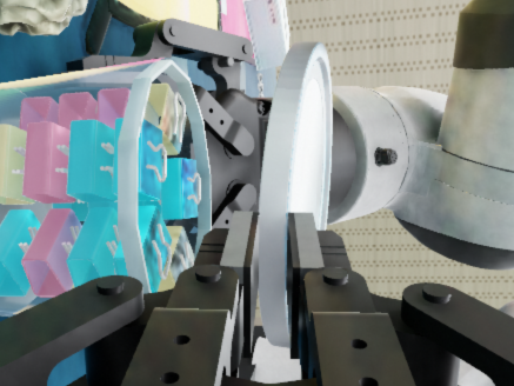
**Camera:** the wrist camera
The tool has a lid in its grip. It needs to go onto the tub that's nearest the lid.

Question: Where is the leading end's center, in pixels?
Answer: (291, 193)
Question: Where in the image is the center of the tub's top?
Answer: (182, 194)
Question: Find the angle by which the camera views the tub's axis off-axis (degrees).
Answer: 74
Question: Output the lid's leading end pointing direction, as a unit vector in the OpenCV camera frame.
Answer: [-0.97, -0.07, 0.23]
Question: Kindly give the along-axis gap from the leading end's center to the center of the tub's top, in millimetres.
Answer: 40.5
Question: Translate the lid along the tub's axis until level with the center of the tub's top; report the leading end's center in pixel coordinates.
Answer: (181, 196)
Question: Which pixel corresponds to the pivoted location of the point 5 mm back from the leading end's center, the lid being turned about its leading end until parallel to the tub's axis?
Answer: (305, 192)
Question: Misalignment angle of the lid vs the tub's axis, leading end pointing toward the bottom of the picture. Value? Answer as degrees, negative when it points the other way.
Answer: -6
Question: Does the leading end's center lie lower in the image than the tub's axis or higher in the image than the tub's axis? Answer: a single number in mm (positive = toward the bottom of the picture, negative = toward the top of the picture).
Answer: 0.7
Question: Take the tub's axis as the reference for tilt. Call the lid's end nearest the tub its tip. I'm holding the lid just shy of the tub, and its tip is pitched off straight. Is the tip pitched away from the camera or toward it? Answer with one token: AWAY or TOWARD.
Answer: AWAY
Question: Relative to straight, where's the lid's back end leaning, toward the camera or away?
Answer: It's leaning toward the camera.
